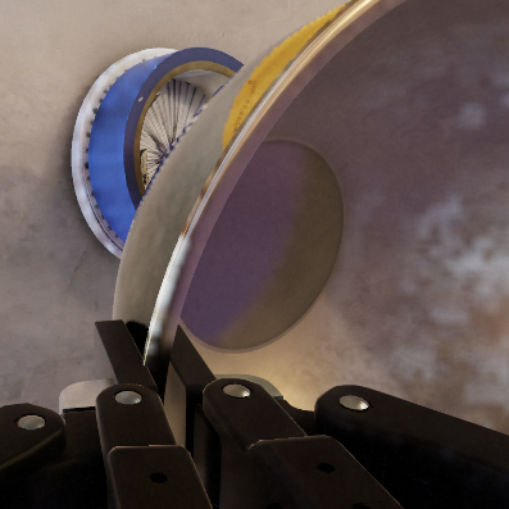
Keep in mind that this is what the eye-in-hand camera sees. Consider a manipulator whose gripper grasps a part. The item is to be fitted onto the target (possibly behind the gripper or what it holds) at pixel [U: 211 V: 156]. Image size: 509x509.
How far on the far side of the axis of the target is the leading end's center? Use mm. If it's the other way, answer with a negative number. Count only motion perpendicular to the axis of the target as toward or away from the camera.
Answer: -20.3
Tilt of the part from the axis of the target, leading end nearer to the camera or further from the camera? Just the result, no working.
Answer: Further
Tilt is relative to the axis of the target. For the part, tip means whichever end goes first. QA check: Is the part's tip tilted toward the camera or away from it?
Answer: The tip is tilted 5.2° away from the camera.
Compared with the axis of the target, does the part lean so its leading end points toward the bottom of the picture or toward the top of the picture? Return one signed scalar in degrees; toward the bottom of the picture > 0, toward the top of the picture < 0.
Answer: -14.0
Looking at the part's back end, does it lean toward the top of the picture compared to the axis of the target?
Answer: No
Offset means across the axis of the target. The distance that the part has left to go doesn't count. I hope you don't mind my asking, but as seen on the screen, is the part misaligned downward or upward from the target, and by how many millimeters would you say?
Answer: Downward, 36.5 mm
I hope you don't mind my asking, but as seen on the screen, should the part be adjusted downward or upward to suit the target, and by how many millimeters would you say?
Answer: Upward, 36.5 mm
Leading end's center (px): (259, 247)
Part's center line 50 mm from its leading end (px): (376, 297)
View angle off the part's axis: 46.4°
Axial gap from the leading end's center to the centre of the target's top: 45.0 mm
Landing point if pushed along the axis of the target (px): (175, 242)
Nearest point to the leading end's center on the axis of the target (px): (297, 148)
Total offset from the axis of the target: 41.7 mm
